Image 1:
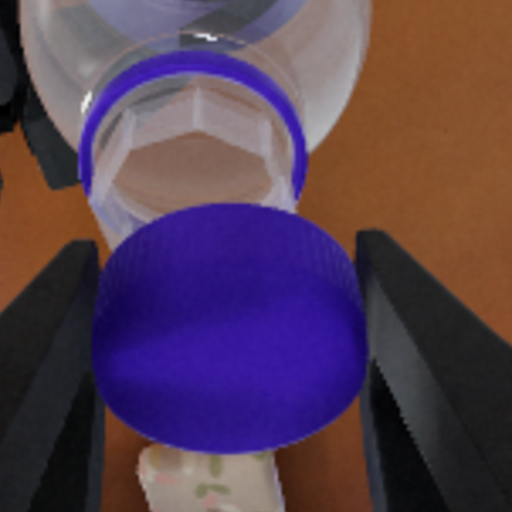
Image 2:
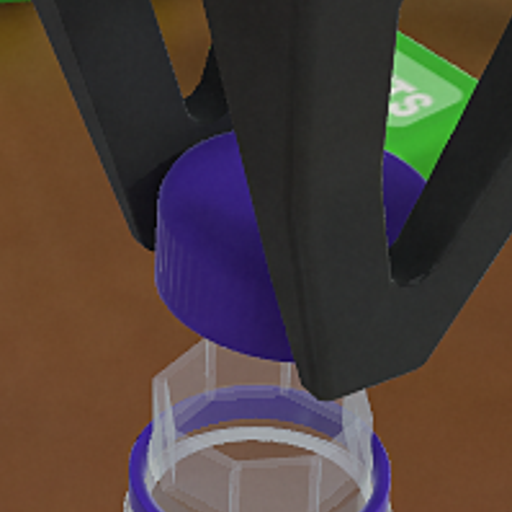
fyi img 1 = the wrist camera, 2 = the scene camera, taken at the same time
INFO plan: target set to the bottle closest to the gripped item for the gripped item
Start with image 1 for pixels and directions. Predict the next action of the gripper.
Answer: Swing the gripped item's rear end 4.7 degrees to the near side, pivoting on its leading end. Move the gripped item 4.0 mm left and 5.9 mm to the near side. Then push it straight on.
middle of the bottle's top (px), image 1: (192, 209)
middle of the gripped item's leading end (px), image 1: (228, 302)
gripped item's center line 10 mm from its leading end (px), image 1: (230, 366)
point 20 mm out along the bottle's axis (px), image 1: (190, 318)
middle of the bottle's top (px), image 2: (262, 397)
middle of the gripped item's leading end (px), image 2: (290, 284)
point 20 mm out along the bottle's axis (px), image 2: (270, 245)
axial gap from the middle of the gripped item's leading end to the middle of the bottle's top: 10.2 mm
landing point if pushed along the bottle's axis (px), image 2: (286, 360)
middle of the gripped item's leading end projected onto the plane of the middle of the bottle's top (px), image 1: (226, 249)
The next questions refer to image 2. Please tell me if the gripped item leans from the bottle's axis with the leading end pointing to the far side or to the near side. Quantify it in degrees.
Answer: near side, 3.0 degrees
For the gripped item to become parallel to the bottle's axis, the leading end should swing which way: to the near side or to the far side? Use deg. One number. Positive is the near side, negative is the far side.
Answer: -3.0
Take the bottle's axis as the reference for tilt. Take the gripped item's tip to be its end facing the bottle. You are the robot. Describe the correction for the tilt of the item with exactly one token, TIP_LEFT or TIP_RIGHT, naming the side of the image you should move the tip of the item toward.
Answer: TIP_RIGHT
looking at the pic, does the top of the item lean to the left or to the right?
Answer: right
